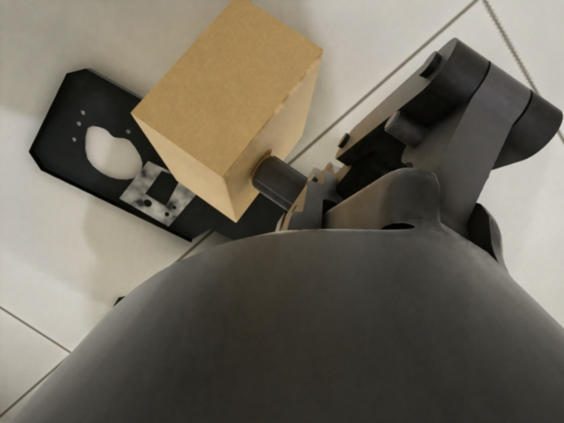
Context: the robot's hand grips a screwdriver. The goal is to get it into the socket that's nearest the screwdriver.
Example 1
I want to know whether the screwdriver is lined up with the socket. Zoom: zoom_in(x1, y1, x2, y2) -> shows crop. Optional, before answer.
zoom_in(210, 140, 310, 240)
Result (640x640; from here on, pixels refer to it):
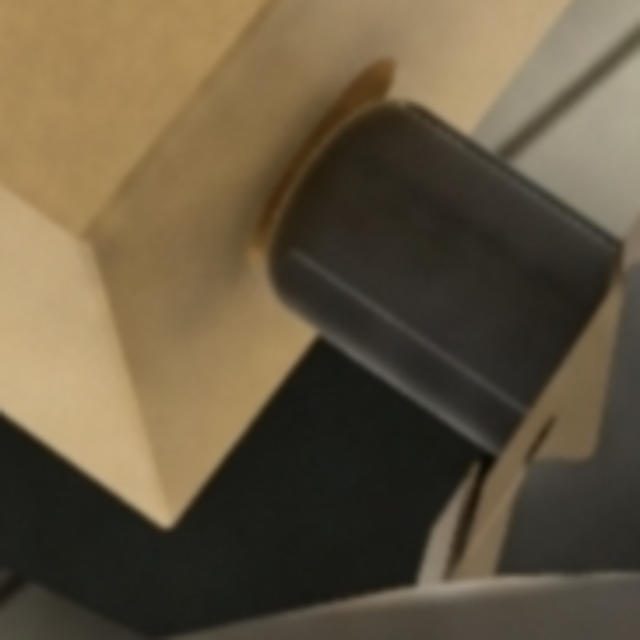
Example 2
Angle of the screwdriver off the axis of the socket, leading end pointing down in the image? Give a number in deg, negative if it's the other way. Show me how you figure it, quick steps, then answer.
Leading end at (314, 181)
20 mm back along its center line: (538, 333)
If it were straight, that would be at (537, 335)
The difference has a component of 2.4 px up in the image
At about 13.79 px/mm, that's 2.4 / 13.79 = 0.2 mm
Its tail end leans asin(0.2 / 20) = 1° that way, so its leading end points down in the image
Answer: +1
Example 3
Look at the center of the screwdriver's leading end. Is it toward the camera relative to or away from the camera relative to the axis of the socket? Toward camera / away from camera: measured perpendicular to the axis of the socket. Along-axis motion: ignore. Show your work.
Leading end at (314, 181), socket at (322, 161)
Gap along the axis ≈ 1.3 mm
Pushed straight in, it lands at (300, 170)
Its miss has a component of 13.2 px toward the camera
Scale that way ≈ 2.75 px/mm
Offset = 13.2 / 2.75 = 4.8 mm
Answer: toward
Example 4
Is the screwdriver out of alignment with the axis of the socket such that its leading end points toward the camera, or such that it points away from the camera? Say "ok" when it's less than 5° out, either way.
ok
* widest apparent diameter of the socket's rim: 251 px
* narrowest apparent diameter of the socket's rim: 50 px
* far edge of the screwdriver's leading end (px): (334, 194)
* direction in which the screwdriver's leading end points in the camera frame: [-0.82, -0.57, 0.11]
